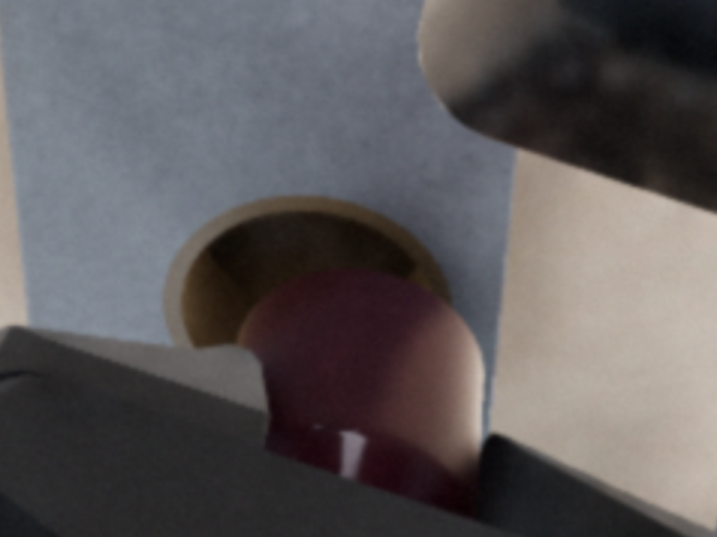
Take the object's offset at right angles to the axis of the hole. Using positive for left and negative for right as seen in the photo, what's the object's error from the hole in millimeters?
-6.8 mm

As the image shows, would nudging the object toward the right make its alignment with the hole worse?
Yes

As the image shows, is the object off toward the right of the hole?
Yes

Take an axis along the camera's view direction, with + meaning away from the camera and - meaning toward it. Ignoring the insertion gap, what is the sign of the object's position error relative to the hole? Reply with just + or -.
+

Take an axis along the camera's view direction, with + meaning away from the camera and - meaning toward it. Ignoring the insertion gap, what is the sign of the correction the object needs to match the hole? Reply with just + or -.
-

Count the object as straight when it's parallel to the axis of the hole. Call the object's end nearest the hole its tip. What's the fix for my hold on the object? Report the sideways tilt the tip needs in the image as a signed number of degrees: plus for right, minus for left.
-4°

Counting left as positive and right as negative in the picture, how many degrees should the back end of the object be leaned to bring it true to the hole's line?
-4°

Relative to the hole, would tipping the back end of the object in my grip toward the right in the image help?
Yes
